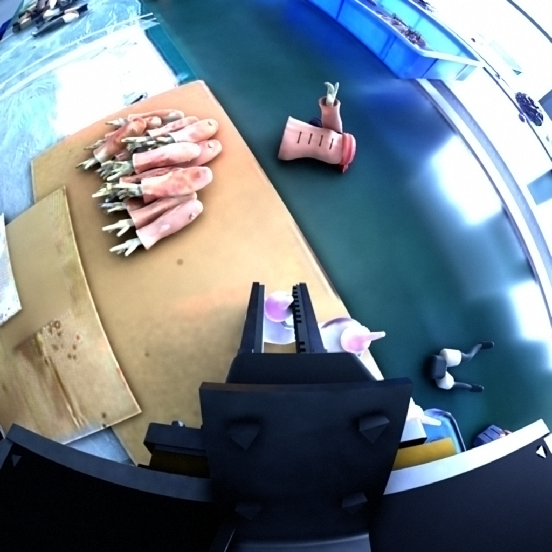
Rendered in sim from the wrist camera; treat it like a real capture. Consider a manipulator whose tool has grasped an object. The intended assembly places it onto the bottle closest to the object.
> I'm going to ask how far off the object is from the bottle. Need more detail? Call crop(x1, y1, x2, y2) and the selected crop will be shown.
crop(220, 240, 320, 340)
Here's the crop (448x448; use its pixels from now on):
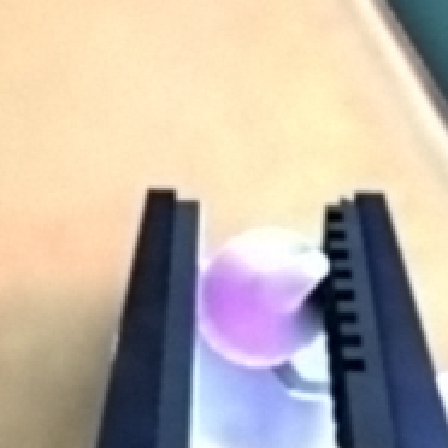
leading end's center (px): (256, 303)
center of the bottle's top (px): (321, 345)
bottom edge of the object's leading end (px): (256, 367)
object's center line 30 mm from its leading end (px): (301, 270)
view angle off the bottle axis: 13 deg
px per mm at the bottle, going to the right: 7.5
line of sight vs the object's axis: 11 deg
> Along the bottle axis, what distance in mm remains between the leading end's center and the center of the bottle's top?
Hard to tell from nearly end-on: about 0 to 3 mm. A side view would settle it.
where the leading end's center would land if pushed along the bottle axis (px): (255, 303)
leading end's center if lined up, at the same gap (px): (321, 345)
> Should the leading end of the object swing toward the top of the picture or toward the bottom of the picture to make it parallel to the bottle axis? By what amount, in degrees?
up, 1 deg
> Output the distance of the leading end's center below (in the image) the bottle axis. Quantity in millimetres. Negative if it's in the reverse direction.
-5.4
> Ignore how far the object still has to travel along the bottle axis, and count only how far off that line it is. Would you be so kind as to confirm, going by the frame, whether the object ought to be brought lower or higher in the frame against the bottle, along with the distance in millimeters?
Lower, 5.4 mm
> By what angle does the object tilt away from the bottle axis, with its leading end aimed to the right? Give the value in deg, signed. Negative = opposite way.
1
